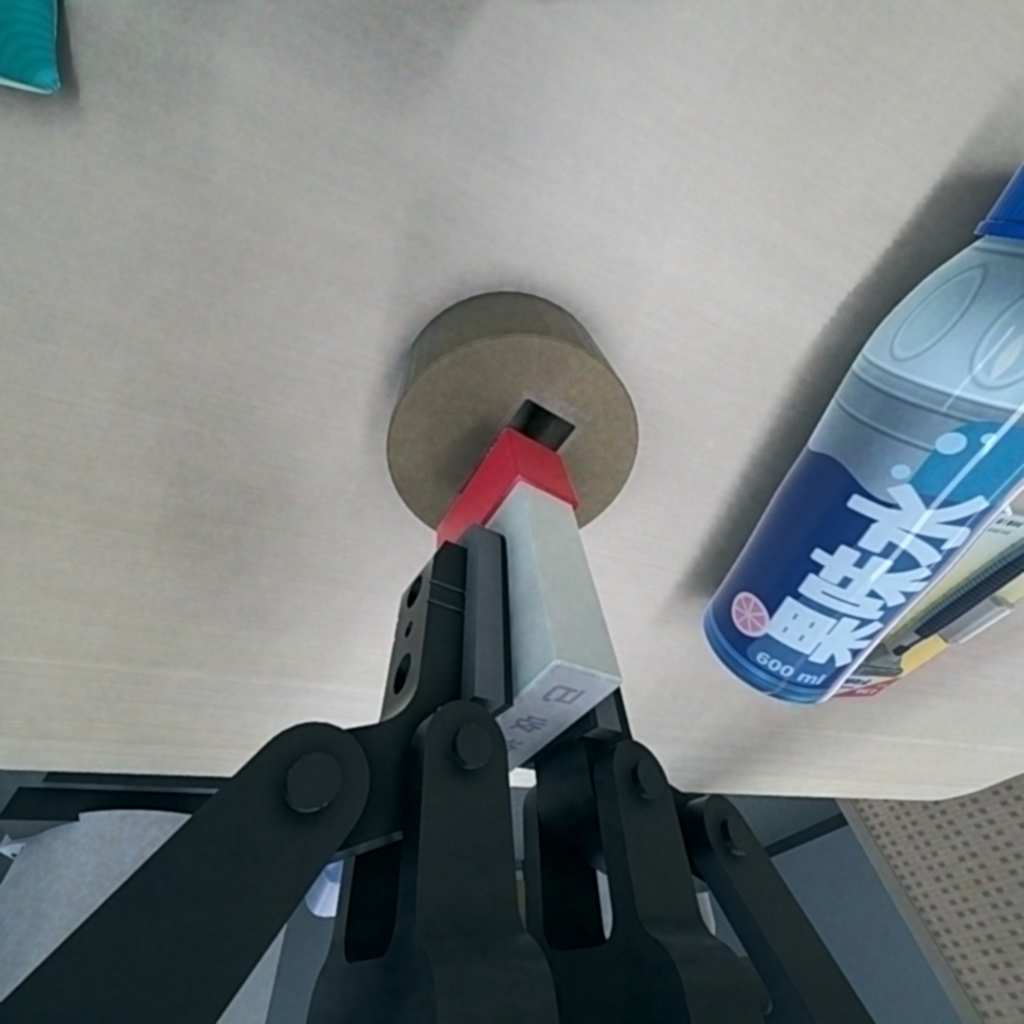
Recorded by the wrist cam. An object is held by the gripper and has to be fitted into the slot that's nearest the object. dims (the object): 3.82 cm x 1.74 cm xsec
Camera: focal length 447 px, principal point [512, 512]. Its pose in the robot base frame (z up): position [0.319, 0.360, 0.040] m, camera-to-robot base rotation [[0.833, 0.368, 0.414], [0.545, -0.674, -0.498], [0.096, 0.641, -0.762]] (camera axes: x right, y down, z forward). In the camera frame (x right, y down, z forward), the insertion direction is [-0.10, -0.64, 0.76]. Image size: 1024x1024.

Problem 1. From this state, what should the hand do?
Swing the object's rear end 2° away from the viewer, pivoting on its leading end. Shift the object 6.9 mm to the right and 1.7 mm away from the viewer. Then slide it straight in.
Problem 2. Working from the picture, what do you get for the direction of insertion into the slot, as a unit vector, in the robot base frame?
[0.00, 0.00, -1.00]
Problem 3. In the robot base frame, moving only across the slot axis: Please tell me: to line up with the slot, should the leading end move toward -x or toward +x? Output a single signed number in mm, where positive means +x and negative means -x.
6.4
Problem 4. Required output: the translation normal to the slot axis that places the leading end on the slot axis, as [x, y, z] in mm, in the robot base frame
[6.4, 3.1, 0.0]
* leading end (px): [496, 494]
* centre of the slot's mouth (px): [515, 462]
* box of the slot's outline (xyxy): [458, 397, 576, 515]
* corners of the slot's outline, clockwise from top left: [526, 397], [576, 426], [505, 515], [458, 494]
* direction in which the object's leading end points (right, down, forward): [-0.11, -0.61, 0.79]
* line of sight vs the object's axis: 36°
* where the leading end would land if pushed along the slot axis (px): [492, 460]
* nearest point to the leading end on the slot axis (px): [521, 496]
